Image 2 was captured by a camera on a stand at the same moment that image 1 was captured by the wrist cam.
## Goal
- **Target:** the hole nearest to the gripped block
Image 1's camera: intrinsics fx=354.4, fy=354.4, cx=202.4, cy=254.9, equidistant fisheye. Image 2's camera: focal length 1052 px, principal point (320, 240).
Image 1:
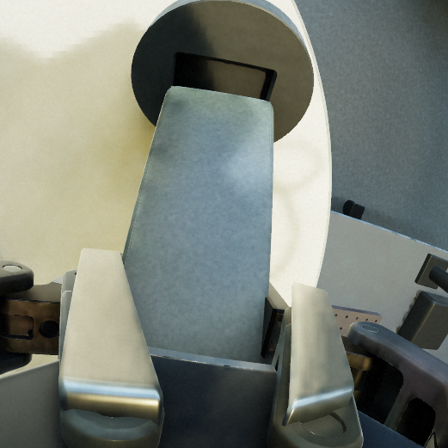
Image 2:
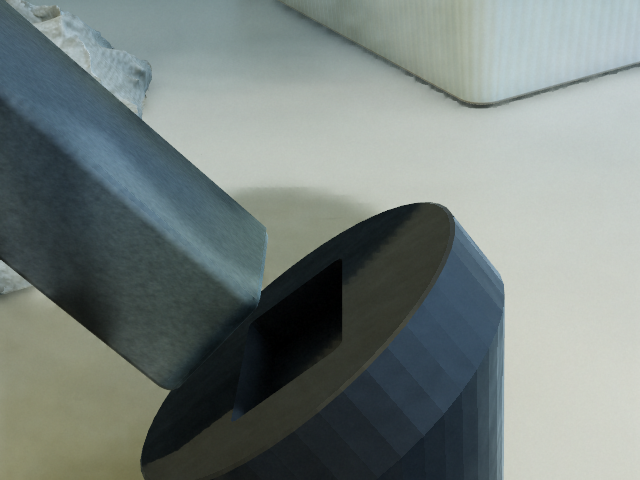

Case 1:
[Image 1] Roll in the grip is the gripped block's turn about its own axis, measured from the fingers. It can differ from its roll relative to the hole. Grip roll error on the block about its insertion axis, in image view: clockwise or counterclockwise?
counterclockwise

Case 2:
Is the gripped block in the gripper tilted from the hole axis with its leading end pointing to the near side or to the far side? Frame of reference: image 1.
near side

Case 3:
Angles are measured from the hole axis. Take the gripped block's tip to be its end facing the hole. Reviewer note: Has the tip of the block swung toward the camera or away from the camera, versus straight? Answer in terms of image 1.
The tip has swung 8° toward the camera.

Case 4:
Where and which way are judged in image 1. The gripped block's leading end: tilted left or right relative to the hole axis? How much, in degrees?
1 degree right

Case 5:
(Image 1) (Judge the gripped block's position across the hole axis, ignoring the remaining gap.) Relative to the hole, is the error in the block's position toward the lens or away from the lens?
Away from the lens

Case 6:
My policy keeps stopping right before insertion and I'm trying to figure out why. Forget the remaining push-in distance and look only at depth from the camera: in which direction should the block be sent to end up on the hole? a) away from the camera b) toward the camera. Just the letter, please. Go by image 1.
b
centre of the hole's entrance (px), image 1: (221, 85)
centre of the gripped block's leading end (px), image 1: (218, 112)
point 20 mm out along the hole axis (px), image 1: (218, 106)
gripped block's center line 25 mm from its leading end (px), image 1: (212, 149)
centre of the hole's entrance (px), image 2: (290, 333)
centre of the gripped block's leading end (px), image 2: (227, 310)
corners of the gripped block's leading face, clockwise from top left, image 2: (273, 236), (262, 307), (173, 397), (198, 313)
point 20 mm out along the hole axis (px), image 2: (235, 271)
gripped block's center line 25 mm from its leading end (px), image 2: (144, 241)
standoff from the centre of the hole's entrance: 13.8 mm
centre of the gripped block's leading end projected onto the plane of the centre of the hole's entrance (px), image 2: (265, 352)
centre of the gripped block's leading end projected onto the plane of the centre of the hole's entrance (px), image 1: (220, 98)
